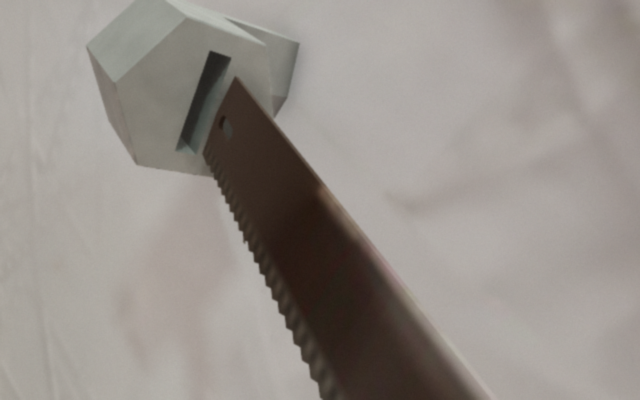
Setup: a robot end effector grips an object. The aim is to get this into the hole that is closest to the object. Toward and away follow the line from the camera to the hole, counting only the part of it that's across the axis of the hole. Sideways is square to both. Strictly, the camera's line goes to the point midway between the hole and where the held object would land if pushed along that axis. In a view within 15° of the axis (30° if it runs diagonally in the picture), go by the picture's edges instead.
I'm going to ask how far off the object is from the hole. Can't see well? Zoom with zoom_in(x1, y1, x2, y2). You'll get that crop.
zoom_in(160, 0, 470, 310)
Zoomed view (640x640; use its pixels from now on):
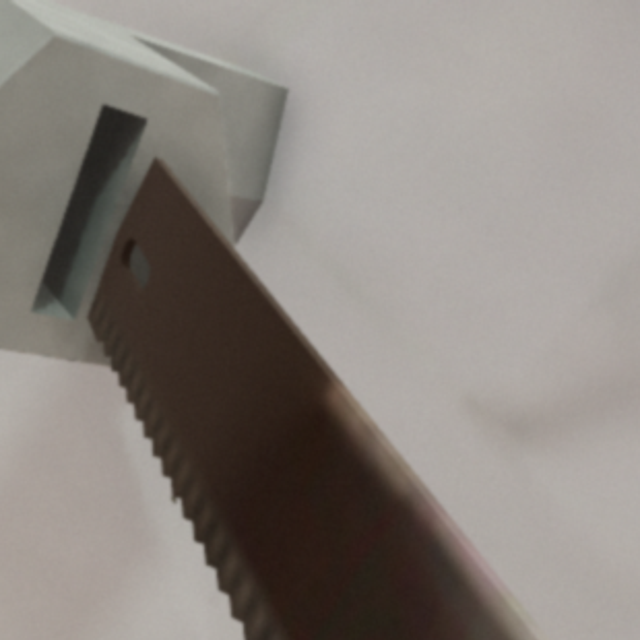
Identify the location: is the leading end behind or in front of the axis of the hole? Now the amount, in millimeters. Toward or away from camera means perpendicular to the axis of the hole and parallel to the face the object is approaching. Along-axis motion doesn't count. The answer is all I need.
4 mm behind
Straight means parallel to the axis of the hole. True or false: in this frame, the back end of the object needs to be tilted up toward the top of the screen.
True
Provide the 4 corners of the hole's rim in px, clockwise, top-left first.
[102, 103], [147, 118], [74, 320], [30, 312]
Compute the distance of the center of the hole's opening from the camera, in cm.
16.2 cm
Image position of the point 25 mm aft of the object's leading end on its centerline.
[169, 313]
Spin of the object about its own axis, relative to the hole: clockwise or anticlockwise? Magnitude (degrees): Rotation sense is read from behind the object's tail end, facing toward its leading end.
1° clockwise
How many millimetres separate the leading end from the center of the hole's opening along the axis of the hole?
3 mm
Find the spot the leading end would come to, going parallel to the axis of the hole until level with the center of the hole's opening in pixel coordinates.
[112, 227]
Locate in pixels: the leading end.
[120, 235]
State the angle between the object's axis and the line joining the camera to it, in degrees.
26
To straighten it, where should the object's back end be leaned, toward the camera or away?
It should be leaned away from the camera.
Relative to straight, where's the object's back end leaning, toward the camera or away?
It's leaning toward the camera.
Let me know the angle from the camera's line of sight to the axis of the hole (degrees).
30
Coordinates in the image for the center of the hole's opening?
[88, 217]
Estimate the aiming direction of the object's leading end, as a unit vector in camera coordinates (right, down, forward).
[-0.39, -0.51, 0.77]
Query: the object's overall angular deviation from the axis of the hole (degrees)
8
